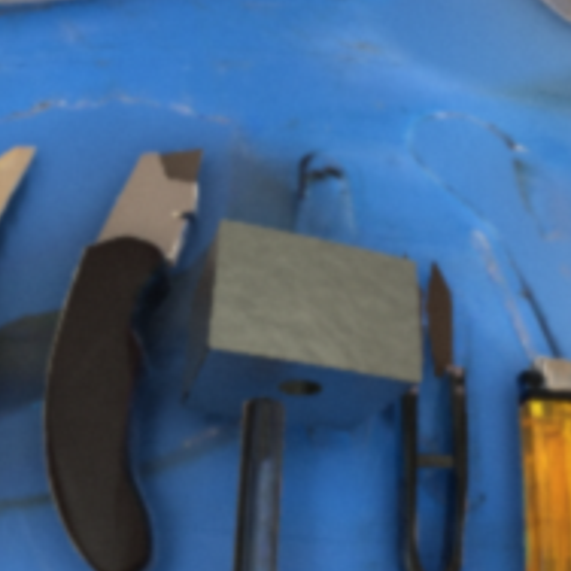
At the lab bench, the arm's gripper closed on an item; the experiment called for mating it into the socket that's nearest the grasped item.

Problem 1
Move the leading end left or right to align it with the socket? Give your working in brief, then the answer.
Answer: Leading end at (264, 401), socket at (300, 388)
Gap along the axis ≈ 5.5 mm
Pushed straight in, it lands at (265, 382)
Its miss has a component of 34.8 px left
Scale that way ≈ 3.68 px/mm
Offset = 34.8 / 3.68 = 9.5 mm
Final answer: Right

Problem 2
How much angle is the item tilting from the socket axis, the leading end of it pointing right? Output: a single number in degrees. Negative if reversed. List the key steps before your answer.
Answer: Leading end at (264, 401)
30 mm back along its center line: (256, 512)
If it were straight, that would be at (257, 512)
The difference has a component of 0.4 px left
At about 3.92 px/mm, that's 0.4 / 3.92 = 0.1 mm
Its rear end leans asin(0.1 / 30) = 0° that way
Final answer: 0

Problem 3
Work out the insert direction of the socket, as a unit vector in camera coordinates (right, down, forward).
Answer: [0.07, -0.96, 0.28]

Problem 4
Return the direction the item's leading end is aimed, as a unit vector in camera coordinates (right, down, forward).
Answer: [0.08, -0.96, 0.28]

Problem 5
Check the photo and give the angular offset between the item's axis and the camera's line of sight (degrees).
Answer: 71

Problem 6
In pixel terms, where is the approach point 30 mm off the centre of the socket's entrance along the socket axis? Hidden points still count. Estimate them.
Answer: (295, 496)

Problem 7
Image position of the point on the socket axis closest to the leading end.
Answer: (299, 407)
